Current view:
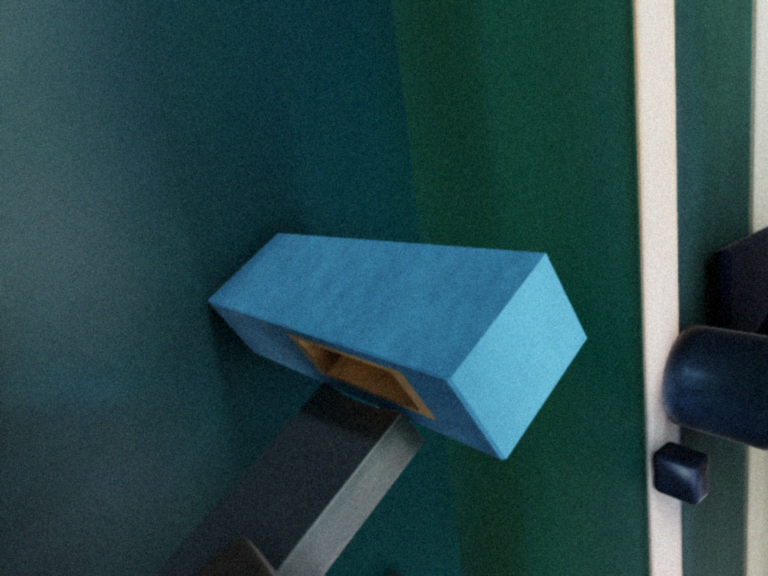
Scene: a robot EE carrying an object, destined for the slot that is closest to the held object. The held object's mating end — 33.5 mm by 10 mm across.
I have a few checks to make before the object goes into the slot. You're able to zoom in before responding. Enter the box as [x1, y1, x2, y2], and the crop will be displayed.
[270, 306, 540, 576]
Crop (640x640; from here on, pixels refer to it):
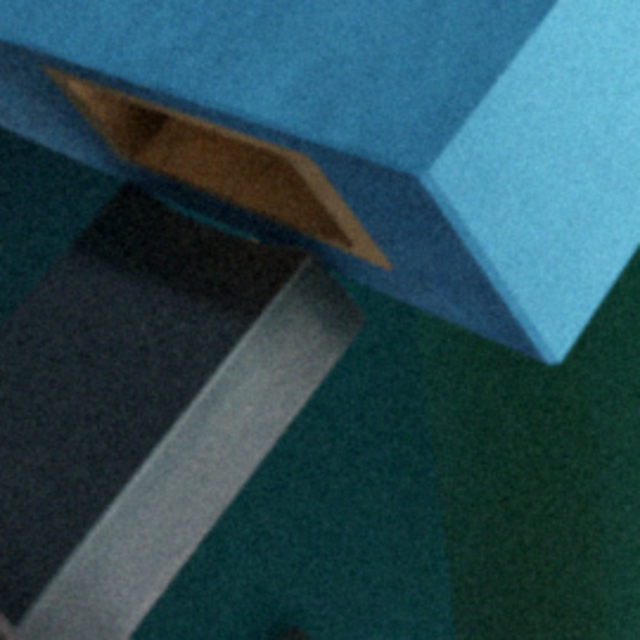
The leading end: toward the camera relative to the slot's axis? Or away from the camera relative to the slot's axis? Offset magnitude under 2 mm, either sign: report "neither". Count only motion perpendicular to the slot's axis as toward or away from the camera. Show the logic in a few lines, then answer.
Leading end at (239,242), slot at (198,157)
Gap along the axis ≈ 1.1 mm
Pushed straight in, it lands at (247,233)
Its miss has a component of 26.8 px away from the camera
Scale that way ≈ 2.6 px/mm
Offset = 26.8 / 2.6 = 10.3 mm
Answer: Away
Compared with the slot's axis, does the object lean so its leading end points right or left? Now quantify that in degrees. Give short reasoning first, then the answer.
Leading end at (239,242)
30 mm back along its center line: (33,494)
If it were straight, that would be at (34,495)
The difference has a component of 1.7 px left
At about 11.06 px/mm, that's 1.7 / 11.06 = 0.2 mm
Its tail end leans asin(0.2 / 30) = 0° that way
Answer: 0°
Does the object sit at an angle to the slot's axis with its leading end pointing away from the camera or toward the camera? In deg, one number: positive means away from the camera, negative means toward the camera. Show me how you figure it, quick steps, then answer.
If it were straight, the object would be seen about 77° from end-on
It's seen about 78° from end-on
Its tail end leans 78 - 77 = 1° away from the camera, so its leading end points toward the camera
Answer: -1
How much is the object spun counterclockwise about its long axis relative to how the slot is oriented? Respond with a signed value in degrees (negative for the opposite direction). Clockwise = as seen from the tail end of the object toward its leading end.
4
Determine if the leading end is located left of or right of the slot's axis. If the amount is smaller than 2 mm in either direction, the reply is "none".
Right
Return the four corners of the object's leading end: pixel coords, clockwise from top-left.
(127,175), (314,251), (371,320), (180,234)
